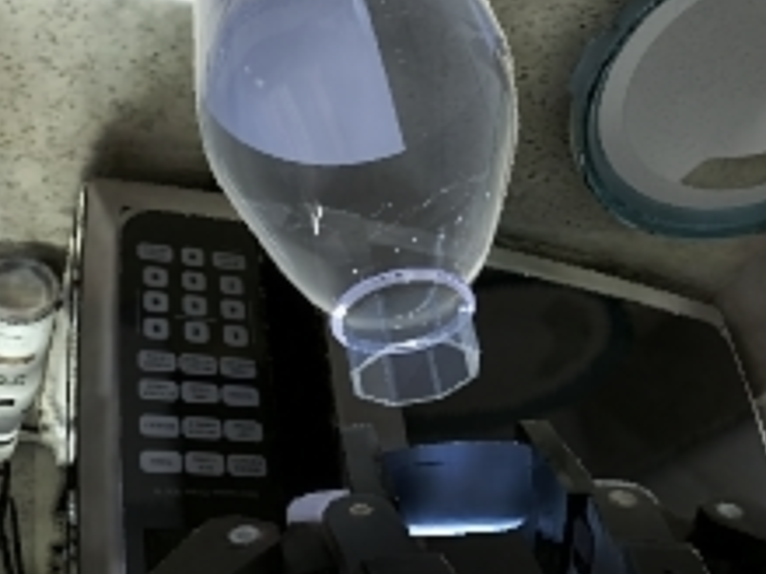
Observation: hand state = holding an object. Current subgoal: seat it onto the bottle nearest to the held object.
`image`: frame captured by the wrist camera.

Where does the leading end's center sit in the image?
(451, 451)
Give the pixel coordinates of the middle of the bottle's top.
(416, 374)
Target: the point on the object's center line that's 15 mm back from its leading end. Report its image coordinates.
(455, 524)
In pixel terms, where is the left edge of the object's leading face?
(372, 457)
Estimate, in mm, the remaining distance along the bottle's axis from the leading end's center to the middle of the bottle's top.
13.0 mm
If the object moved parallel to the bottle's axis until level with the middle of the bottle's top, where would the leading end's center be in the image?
(439, 396)
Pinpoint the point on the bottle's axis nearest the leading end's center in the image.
(427, 432)
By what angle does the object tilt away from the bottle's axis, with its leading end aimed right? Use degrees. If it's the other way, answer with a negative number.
+7
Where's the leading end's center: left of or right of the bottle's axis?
Right
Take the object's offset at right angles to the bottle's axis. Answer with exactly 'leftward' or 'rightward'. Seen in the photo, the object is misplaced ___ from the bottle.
rightward
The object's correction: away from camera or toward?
Toward the camera.
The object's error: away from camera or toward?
Away from the camera.
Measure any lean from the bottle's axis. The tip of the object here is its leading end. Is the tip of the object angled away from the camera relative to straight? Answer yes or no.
no
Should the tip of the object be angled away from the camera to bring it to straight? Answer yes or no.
yes
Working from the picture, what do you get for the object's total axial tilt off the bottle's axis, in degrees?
16°
